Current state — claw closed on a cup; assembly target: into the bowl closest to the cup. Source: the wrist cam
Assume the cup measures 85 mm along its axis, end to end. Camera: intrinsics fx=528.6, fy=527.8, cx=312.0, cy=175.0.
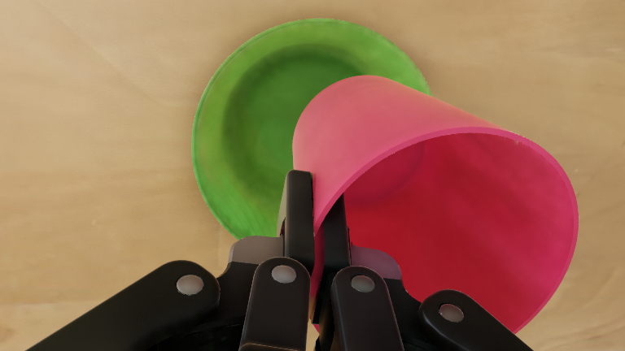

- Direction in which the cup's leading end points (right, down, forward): [-0.18, -0.43, 0.89]
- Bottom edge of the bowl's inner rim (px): (318, 261)
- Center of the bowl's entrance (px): (318, 148)
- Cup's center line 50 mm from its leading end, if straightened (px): (392, 174)
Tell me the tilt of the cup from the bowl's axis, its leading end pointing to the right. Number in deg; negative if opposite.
-4
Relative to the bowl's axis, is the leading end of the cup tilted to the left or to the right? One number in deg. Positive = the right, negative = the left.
-4
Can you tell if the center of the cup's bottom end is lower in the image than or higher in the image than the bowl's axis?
Higher
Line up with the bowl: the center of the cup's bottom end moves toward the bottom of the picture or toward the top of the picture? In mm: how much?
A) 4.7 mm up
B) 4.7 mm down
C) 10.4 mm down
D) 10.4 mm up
C
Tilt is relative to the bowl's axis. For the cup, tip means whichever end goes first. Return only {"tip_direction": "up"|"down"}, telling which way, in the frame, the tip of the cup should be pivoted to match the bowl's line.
{"tip_direction": "down"}
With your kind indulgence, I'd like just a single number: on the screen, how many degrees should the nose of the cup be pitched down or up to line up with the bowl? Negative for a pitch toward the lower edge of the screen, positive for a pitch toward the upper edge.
-10°
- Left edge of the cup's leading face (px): (291, 146)
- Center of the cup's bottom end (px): (360, 142)
